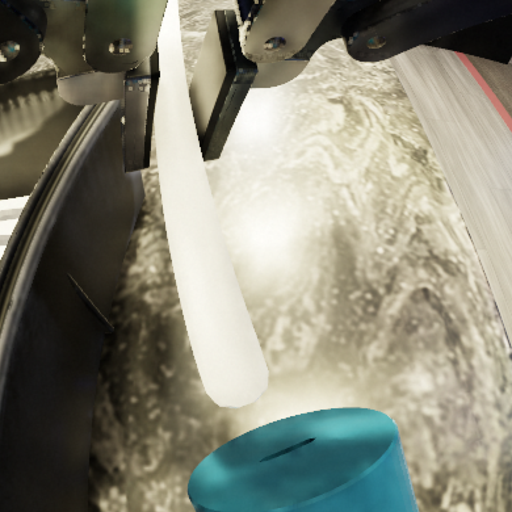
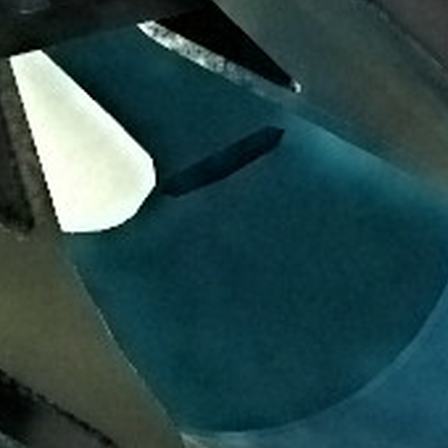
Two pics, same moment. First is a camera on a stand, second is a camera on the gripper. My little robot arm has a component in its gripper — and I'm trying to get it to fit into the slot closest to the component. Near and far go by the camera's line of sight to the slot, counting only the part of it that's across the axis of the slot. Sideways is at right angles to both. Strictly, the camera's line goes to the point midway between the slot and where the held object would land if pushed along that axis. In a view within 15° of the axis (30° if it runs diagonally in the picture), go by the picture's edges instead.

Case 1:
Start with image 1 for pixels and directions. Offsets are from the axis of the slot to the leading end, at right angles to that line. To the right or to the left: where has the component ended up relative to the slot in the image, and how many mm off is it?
To the left, 5.0 mm

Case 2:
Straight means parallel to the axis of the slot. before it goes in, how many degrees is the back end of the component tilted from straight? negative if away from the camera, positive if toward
-14°

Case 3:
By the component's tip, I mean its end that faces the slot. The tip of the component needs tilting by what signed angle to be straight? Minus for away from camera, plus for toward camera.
-14°

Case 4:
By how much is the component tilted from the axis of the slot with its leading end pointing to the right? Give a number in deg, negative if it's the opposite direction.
4

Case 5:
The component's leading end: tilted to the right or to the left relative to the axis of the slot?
Right

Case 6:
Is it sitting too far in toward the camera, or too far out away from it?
Too far in toward the camera
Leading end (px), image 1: (247, 404)
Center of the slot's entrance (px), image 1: (288, 449)
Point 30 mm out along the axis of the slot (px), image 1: (246, 313)
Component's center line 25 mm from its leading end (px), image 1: (204, 280)
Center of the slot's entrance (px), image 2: (223, 164)
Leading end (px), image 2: (119, 216)
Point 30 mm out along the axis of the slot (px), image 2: (68, 52)
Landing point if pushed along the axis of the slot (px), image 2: (190, 261)
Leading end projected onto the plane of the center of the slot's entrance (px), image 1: (271, 471)
